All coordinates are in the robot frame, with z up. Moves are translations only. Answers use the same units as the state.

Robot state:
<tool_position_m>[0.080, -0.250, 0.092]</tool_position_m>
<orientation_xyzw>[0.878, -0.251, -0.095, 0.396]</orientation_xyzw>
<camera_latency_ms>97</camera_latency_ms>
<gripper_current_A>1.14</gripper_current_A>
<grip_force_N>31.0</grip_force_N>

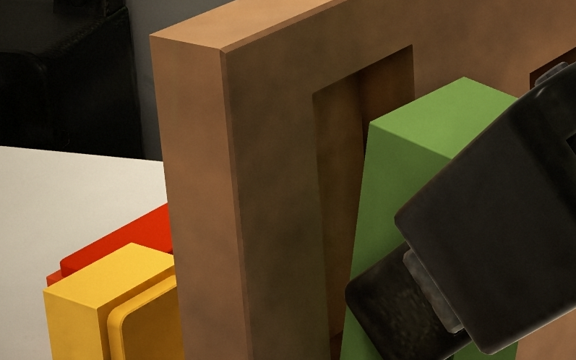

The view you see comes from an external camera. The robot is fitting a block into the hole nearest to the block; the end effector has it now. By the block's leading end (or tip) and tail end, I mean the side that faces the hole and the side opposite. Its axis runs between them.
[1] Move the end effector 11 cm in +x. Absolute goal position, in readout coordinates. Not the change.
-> [0.190, -0.250, 0.092]
